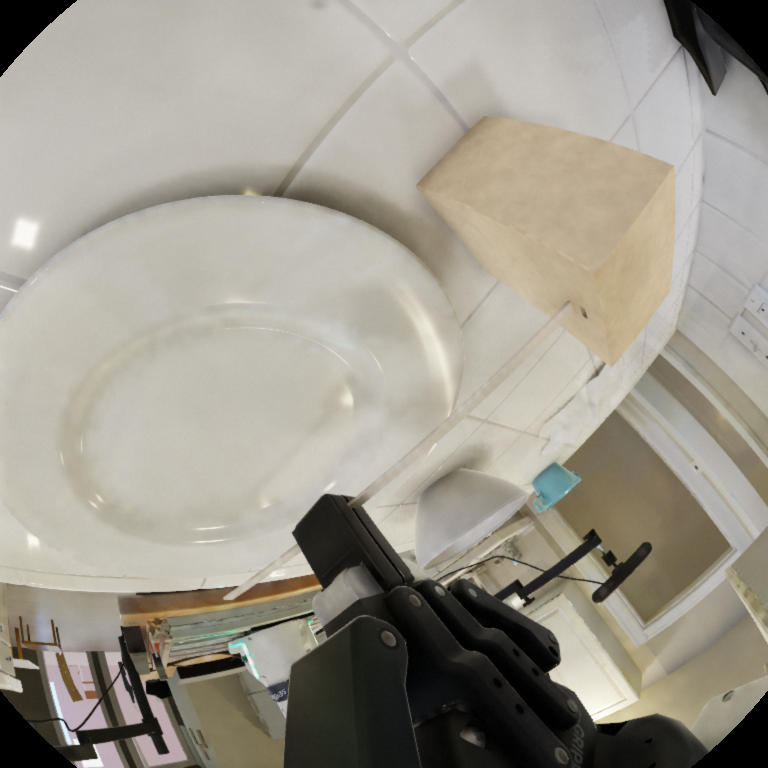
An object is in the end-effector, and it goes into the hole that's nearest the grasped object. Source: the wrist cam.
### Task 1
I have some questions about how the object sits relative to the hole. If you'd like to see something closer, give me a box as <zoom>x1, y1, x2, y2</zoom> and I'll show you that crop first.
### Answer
<zoom>500, 270, 620, 390</zoom>
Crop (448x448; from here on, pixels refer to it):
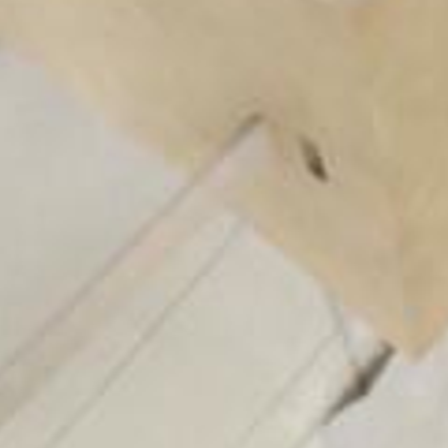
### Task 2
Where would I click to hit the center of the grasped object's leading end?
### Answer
(264, 133)
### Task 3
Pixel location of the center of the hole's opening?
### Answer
(312, 158)
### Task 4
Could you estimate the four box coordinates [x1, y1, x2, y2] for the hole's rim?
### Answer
[295, 130, 328, 185]
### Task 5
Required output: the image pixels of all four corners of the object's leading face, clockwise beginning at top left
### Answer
(253, 110), (265, 118), (274, 156), (262, 148)
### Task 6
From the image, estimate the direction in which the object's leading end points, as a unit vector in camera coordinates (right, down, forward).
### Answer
[0.70, -0.68, -0.21]
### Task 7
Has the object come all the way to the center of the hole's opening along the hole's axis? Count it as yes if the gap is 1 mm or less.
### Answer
Yes
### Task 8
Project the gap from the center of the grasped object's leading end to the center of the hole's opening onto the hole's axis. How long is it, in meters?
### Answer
0.001 m
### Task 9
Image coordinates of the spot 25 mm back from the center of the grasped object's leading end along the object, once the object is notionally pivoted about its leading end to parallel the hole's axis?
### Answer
(56, 369)
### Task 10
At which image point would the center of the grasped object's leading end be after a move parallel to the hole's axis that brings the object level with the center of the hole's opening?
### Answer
(270, 126)
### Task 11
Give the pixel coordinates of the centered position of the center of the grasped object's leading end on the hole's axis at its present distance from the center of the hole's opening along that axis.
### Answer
(306, 165)
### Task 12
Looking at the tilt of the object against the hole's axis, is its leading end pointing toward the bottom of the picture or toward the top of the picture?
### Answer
Down
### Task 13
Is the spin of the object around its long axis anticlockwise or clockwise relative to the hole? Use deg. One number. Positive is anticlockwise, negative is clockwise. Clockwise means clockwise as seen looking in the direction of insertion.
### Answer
2
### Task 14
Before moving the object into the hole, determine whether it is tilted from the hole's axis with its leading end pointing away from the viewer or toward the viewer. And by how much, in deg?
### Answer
Away, 5 degrees
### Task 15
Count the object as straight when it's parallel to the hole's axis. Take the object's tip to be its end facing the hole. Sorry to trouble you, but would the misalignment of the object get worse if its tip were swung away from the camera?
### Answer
Yes
